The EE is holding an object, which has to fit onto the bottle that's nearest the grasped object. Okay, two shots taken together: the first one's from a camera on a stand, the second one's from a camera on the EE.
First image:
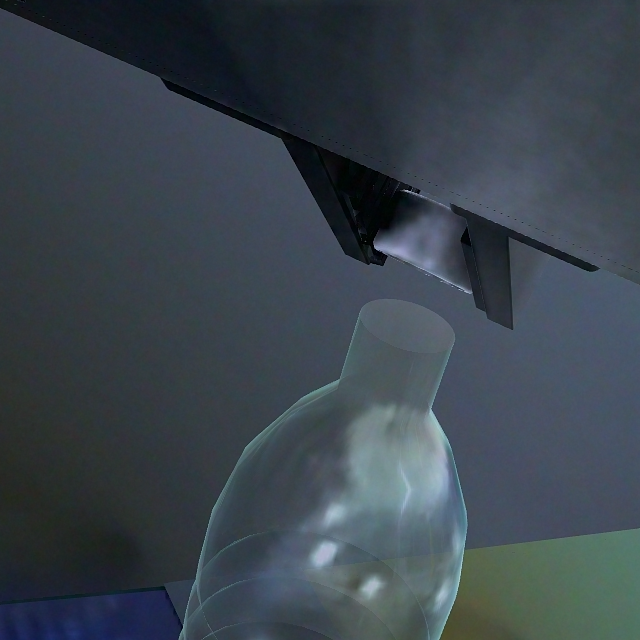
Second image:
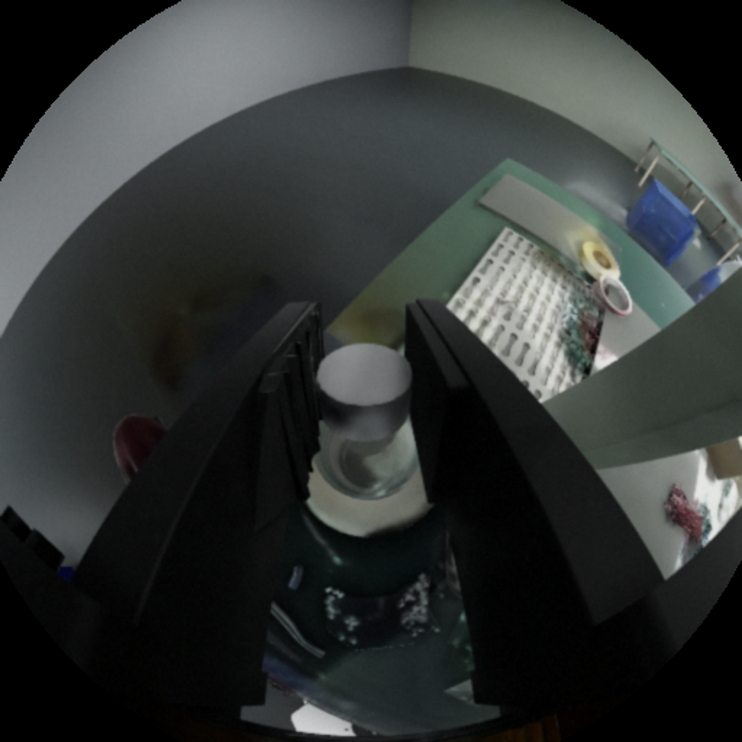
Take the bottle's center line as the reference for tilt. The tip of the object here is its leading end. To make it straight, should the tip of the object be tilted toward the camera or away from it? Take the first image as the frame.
The tip should be tilted 28° away from the camera.

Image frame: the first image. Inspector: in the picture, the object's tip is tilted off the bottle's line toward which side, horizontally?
Left

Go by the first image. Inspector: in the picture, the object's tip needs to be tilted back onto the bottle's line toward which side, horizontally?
Right

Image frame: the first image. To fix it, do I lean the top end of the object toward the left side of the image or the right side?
Left side
